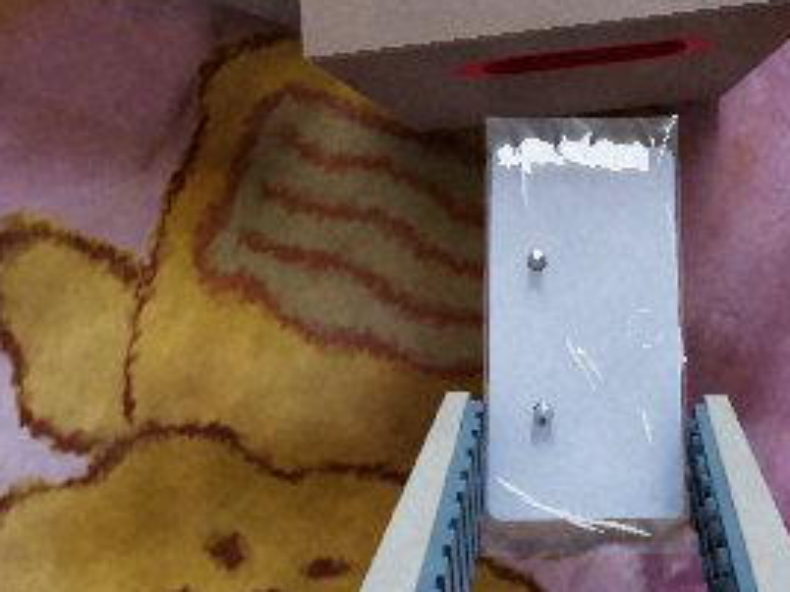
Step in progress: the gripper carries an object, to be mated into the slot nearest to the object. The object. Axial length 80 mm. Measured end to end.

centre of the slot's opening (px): [584, 57]
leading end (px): [581, 116]
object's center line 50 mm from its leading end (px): [583, 379]
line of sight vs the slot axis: 73.6°
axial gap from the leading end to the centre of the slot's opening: 11 mm
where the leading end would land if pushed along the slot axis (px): [574, 61]
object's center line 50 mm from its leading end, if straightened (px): [616, 378]
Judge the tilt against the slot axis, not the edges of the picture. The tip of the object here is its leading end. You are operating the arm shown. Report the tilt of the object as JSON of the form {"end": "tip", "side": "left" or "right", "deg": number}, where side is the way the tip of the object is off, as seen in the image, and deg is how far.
{"end": "tip", "side": "right", "deg": 7.1}
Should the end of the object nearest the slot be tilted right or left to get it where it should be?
left
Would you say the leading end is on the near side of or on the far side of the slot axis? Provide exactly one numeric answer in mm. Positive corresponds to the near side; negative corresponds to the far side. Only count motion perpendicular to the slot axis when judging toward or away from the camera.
-2
